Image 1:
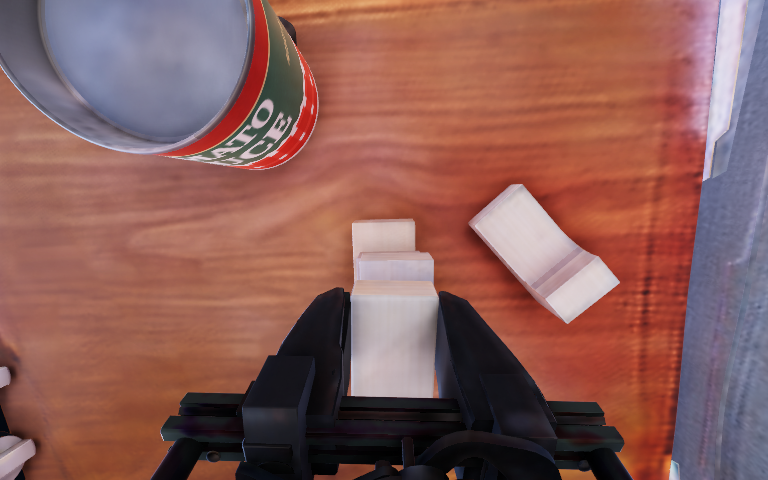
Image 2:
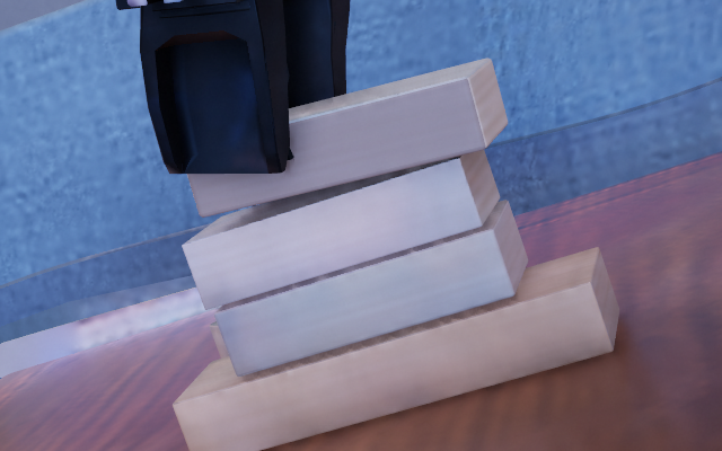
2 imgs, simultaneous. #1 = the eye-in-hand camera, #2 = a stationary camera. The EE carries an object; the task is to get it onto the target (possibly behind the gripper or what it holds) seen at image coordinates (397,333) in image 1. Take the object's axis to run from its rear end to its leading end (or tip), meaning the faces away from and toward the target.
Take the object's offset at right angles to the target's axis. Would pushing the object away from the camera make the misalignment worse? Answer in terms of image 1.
Yes
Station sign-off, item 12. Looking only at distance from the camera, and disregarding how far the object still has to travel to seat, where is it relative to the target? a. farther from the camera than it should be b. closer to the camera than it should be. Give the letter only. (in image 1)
a
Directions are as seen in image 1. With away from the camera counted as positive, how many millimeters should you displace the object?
-6.7 mm
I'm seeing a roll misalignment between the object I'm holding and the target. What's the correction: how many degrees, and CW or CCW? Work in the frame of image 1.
2° CCW
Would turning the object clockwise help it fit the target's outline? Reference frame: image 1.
No.
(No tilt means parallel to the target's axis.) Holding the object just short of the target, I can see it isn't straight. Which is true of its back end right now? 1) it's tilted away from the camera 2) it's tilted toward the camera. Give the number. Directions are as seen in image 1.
1
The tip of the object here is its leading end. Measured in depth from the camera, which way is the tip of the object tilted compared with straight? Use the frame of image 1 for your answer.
Toward the camera
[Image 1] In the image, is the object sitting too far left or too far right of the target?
Left
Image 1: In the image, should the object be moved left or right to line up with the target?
Right
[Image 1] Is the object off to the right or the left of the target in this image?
The left
